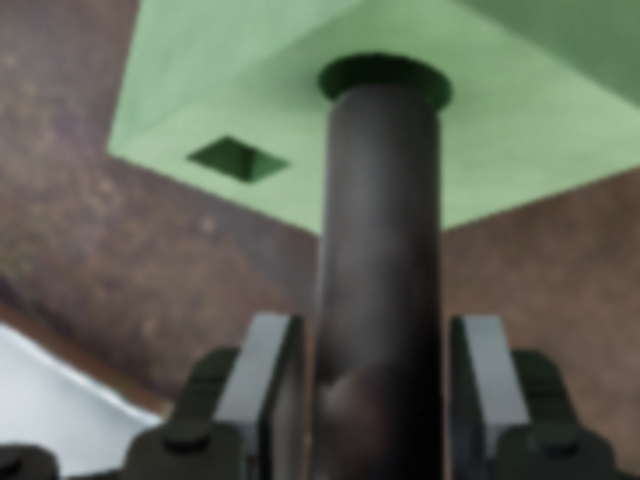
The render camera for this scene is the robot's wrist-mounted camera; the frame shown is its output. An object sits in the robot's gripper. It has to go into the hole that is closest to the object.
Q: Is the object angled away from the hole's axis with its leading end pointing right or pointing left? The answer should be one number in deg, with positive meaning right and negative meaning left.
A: -5

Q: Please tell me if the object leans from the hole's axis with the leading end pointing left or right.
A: Left

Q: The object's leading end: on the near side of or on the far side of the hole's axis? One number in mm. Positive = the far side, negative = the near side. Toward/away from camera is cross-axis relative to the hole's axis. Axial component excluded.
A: 4.2

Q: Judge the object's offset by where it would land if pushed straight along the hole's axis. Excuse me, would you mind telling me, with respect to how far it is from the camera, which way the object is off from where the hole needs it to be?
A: Too far from the camera

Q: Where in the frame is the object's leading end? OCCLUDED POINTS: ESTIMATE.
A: (383, 106)

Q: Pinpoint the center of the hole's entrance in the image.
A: (385, 88)

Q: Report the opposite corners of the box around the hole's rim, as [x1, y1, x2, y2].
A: [317, 53, 453, 120]

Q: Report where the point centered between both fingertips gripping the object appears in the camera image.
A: (376, 399)

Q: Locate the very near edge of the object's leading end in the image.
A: (386, 81)

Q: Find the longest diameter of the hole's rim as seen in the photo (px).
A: 136

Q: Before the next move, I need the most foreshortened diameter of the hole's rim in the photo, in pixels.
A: 66

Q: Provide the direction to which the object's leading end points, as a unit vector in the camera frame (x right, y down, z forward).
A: [0.03, -0.92, 0.40]

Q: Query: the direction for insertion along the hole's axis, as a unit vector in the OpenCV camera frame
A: [0.11, -0.91, 0.41]

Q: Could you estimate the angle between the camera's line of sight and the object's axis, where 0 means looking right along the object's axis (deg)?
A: 63

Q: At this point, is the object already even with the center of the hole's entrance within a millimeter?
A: Yes

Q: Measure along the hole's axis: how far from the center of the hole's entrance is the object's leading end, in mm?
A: 0.9 mm

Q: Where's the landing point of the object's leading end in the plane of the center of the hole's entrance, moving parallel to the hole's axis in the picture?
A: (384, 101)
